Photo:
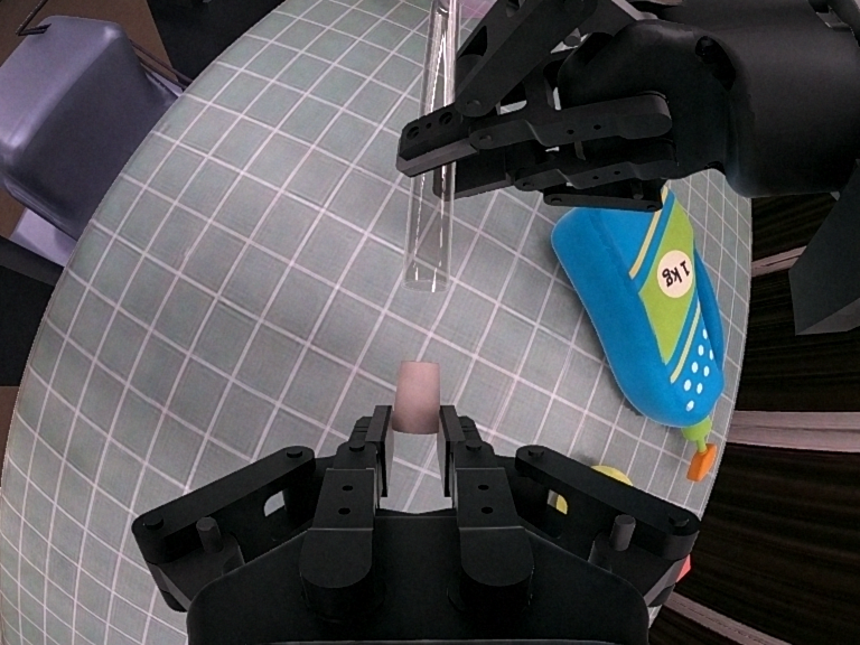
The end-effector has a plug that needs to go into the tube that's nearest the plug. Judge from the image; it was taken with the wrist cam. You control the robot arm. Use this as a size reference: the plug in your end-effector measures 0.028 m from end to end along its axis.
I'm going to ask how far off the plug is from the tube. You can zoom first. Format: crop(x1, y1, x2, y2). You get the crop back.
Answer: crop(270, 220, 530, 480)
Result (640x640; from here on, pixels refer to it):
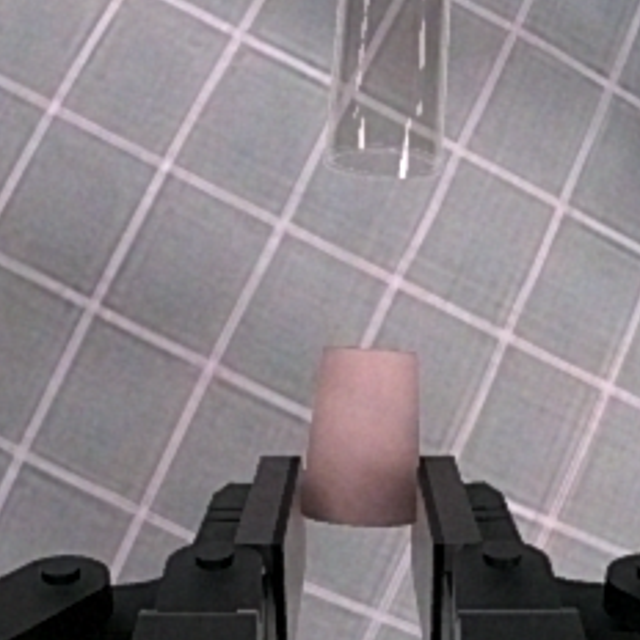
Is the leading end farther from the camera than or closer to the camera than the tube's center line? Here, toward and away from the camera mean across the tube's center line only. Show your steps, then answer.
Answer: Leading end at (370, 349), tube at (382, 167)
Gap along the axis ≈ 29.2 mm
Pushed straight in, it lands at (382, 173)
Its miss has a component of 6.3 px farther from the camera
Scale that way ≈ 1.49 px/mm
Offset = 6.3 / 1.49 = 4.2 mm
=> Farther
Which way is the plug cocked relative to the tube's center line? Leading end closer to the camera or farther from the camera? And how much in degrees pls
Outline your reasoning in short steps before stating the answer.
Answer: If it were straight, the plug would be seen about 87° from end-on
It's seen about 89° from end-on
Its back end leans 89 - 87 = 2° farther from the camera, so its leading end points closer to the camera
=> Closer, 2 deg
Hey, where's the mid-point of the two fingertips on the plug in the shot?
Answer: (357, 525)
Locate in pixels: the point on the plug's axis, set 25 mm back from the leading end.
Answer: (360, 502)
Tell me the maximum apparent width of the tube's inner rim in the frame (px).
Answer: 104 px
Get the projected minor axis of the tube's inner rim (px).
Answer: 26 px
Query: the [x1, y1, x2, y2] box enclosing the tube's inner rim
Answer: [330, 153, 434, 180]
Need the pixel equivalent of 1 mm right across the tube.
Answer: 6.2
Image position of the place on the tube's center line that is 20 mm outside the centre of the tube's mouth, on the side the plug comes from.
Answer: (374, 289)
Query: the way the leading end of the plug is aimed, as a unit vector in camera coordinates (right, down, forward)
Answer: [0.06, -0.99, 0.12]
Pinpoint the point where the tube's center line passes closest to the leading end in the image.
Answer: (370, 347)
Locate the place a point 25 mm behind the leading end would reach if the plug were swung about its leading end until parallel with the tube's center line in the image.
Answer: (360, 502)
